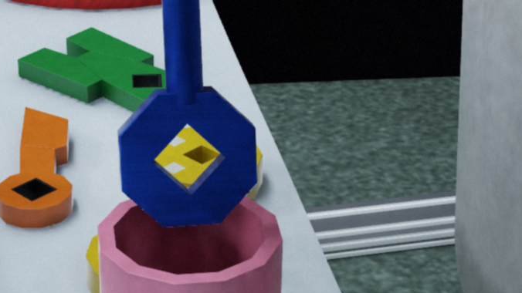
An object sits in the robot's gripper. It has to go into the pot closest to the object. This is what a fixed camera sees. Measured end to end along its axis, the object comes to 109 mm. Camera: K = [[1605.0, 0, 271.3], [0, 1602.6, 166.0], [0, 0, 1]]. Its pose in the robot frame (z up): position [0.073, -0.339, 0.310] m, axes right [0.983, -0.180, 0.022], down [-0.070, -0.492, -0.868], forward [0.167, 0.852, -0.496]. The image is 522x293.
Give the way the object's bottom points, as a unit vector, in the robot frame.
[0.00, -0.30, -0.95]
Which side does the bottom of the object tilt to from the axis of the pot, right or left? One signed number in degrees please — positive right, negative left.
2.3
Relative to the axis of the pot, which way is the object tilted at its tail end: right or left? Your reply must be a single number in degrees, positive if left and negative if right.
2.3
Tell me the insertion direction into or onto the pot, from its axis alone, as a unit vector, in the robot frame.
[0.00, 0.00, -1.00]
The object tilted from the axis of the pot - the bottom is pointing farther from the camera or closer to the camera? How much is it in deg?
17.3 degrees closer
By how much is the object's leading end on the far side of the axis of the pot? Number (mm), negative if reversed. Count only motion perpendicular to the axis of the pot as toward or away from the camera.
0.1
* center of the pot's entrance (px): (189, 232)
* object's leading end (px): (190, 222)
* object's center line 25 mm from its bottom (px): (186, 125)
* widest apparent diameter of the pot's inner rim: 153 px
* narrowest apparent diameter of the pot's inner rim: 81 px
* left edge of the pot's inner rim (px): (112, 233)
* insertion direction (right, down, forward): [-0.02, 0.87, 0.50]
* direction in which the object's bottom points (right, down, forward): [0.03, 0.98, 0.22]
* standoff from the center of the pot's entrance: 3.1 mm
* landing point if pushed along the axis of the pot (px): (190, 232)
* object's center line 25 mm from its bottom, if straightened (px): (190, 135)
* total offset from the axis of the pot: 0.1 mm
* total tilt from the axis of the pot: 17.4 degrees
